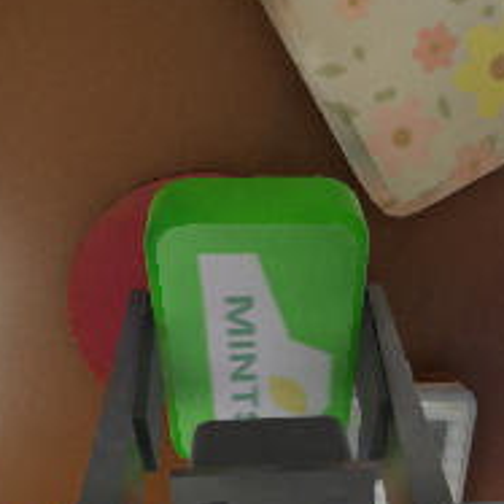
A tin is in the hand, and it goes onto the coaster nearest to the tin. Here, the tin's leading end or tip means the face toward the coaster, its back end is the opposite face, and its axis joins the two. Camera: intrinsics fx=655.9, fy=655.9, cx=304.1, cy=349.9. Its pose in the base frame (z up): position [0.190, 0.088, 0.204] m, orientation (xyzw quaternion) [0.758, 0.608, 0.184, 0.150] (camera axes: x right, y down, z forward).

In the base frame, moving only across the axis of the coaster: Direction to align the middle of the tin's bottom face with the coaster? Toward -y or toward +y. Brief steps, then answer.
Move to the right ≈ -13.8 mm, along [0.24, 0.97, 0.00]
Move away from the viewer ≈ 12.3 mm, along [0.97, -0.24, 0.00]
y: -13.8 × 0.97 + 12.3 × -0.24 = -16.3 mm
Final answer: -y
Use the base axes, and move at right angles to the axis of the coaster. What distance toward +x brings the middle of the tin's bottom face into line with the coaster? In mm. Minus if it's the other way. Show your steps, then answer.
Move to the right ≈ -13.8 mm, along [0.24, 0.97, 0.00]
Move away from the viewer ≈ 12.3 mm, along [0.97, -0.24, 0.00]
x: -13.8 × 0.24 + 12.3 × 0.97 = 8.6 mm
Final answer: 8.6
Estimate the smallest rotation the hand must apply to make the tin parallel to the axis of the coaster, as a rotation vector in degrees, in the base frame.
[-3, -13, 0]
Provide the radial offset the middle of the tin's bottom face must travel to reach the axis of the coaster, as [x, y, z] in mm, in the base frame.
[8.6, -16.4, 0.0]
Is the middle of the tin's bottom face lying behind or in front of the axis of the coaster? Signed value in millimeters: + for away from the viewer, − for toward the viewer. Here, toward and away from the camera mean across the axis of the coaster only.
-12.3
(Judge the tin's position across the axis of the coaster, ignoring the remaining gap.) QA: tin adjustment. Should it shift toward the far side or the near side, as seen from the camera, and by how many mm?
Far side, 12.3 mm
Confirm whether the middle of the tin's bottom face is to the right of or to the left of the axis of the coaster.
Right
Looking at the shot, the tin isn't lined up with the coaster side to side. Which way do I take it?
Left
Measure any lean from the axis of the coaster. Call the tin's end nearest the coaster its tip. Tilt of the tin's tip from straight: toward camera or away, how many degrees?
Toward, 13°
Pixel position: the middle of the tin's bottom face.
(257, 313)
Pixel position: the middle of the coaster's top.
(212, 314)
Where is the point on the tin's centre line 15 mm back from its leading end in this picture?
(259, 346)
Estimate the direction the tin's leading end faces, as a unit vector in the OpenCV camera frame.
[-0.09, -0.64, 0.77]
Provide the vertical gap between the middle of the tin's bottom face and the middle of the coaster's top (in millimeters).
27.2 mm
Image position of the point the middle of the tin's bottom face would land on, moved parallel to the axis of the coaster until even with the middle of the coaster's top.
(254, 279)
